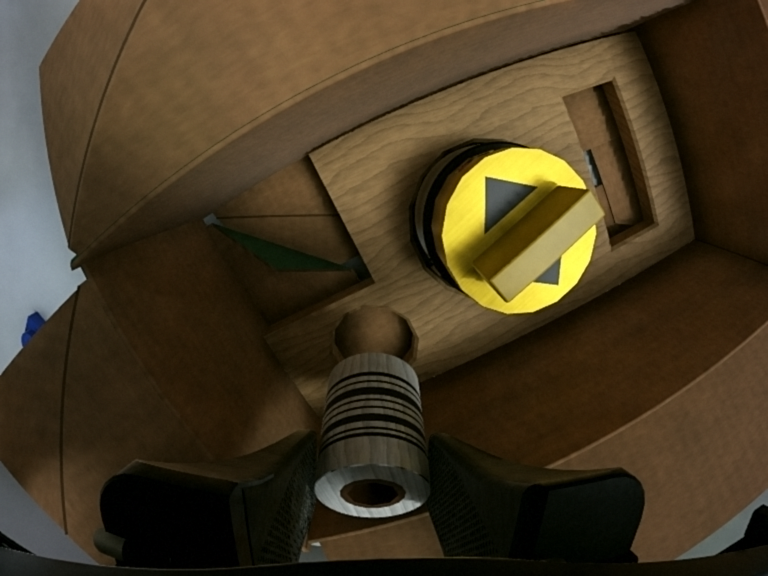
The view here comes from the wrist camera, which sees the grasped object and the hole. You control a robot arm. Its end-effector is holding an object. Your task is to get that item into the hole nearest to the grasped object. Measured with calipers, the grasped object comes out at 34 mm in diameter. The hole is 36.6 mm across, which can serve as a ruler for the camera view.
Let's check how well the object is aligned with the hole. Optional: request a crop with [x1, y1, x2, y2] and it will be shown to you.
[240, 210, 540, 510]
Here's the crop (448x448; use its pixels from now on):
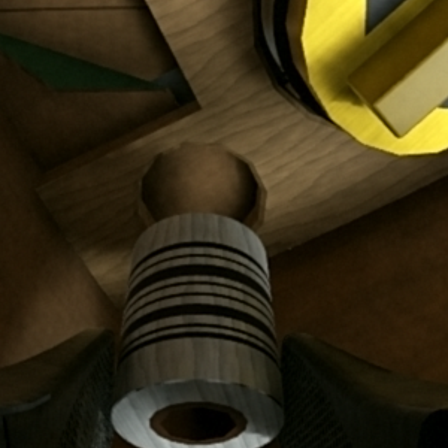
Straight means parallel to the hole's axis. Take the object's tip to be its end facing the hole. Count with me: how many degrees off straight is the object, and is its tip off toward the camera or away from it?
11.4 degrees, toward the camera.
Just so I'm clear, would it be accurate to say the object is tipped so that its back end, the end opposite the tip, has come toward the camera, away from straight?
No
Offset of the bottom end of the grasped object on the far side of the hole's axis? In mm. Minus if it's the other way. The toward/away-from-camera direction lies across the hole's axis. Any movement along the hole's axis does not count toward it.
2
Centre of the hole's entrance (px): (199, 204)
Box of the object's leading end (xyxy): [131, 212, 266, 306]
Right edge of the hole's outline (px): (265, 204)
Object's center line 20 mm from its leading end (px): (198, 324)
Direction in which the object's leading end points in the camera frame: [-0.02, -0.50, 0.87]
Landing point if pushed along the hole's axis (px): (199, 210)
